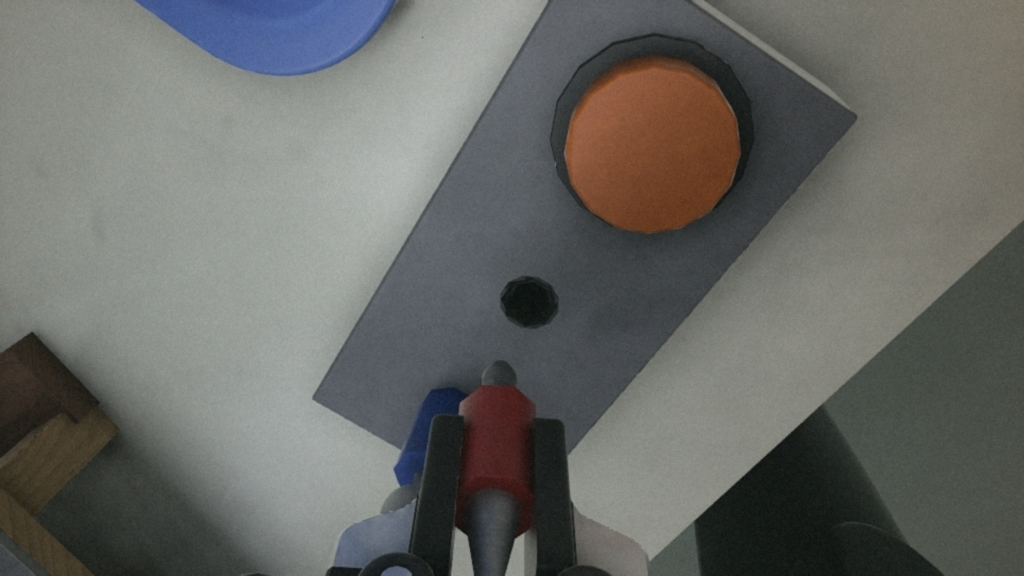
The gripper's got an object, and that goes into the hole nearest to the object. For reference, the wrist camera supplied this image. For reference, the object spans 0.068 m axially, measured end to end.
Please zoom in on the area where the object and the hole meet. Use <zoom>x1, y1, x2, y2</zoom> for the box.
<zoom>360, 230, 620, 490</zoom>
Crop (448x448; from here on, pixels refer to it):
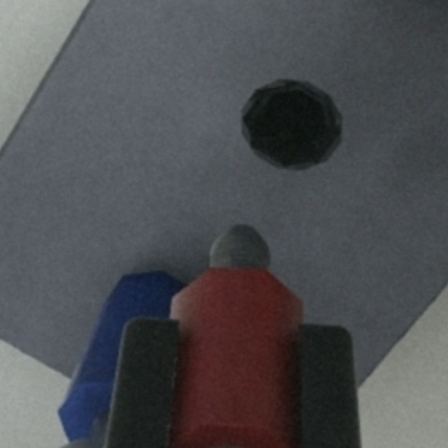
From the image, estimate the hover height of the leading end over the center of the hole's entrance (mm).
23
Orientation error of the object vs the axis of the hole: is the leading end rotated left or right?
Left
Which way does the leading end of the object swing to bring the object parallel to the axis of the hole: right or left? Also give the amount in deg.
7° right
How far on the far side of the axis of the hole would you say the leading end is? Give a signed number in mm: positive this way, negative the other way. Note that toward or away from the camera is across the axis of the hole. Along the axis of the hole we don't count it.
6
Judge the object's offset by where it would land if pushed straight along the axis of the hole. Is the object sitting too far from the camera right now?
Yes
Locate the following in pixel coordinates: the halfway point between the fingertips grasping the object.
(233, 379)
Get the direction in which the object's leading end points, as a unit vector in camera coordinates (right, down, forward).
[0.02, -0.47, 0.88]
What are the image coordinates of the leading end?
(241, 238)
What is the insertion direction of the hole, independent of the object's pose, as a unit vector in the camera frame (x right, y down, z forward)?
[0.14, -0.44, 0.88]
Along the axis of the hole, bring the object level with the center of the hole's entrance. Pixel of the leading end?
(265, 156)
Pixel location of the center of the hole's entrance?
(291, 125)
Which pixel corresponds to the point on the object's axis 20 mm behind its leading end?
(236, 330)
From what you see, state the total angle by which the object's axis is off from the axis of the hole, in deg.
7
